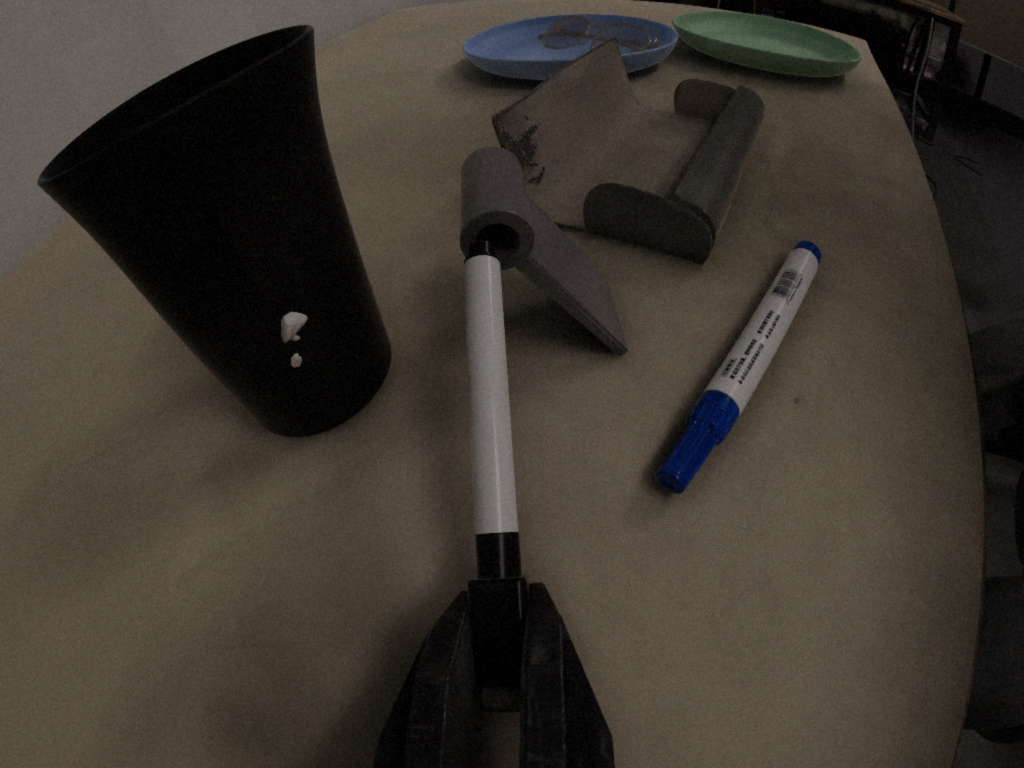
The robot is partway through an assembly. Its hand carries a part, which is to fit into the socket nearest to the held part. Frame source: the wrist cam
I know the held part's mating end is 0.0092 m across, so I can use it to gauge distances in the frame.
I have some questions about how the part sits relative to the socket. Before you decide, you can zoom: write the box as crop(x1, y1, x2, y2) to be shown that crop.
crop(380, 190, 580, 390)
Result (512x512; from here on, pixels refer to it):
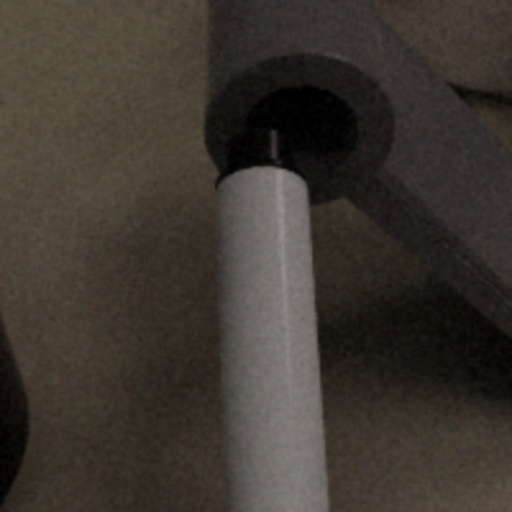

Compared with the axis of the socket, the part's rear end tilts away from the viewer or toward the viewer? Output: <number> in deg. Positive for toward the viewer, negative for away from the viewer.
-21

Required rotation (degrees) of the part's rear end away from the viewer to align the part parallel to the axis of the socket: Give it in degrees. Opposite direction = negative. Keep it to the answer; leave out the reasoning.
-21

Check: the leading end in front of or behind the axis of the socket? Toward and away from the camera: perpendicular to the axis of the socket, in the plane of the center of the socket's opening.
in front
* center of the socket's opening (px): (300,133)
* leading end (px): (259,146)
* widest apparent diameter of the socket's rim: 115 px
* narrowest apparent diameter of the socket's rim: 92 px
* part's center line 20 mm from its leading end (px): (267,321)
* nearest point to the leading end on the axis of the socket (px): (302,152)
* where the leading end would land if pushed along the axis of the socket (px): (258,127)
